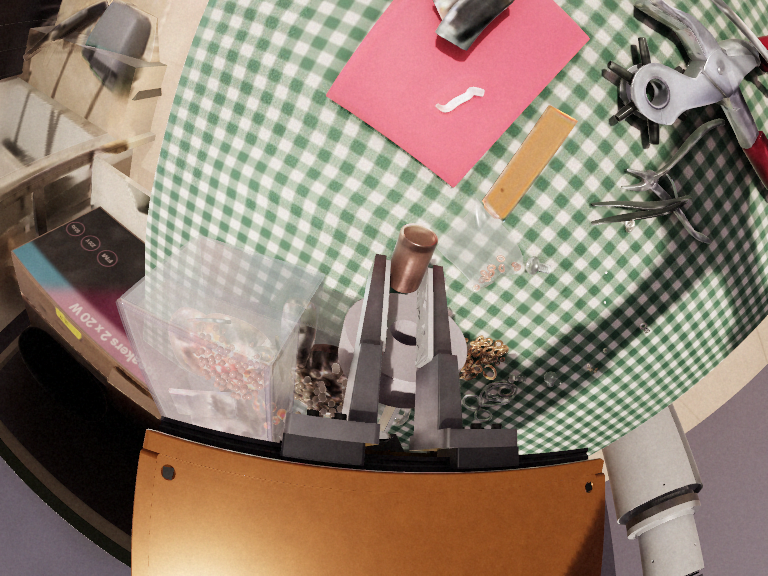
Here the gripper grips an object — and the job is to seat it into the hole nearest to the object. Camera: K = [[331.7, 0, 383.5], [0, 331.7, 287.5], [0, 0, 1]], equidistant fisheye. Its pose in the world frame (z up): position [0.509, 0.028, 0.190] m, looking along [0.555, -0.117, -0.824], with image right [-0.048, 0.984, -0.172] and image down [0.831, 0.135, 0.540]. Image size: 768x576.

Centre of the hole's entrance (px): [408, 332]
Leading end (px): [402, 281]
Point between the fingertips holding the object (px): [404, 272]
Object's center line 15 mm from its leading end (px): [412, 255]
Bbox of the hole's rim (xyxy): [390, 319, 425, 345]
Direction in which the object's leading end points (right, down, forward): [-0.22, 0.69, 0.69]
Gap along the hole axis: 30 mm
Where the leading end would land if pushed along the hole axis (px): [385, 331]
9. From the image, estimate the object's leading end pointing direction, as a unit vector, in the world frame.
[0.96, -0.21, -0.16]
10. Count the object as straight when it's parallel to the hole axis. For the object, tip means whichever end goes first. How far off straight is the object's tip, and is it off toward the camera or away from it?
9°, away from the camera
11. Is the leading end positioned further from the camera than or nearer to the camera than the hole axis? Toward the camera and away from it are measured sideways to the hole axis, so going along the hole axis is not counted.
Nearer
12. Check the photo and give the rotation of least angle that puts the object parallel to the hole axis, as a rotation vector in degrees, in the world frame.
[-2, -9, 1]
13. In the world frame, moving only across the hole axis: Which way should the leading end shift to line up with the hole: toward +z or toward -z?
-z
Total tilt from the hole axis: 9°
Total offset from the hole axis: 12 mm
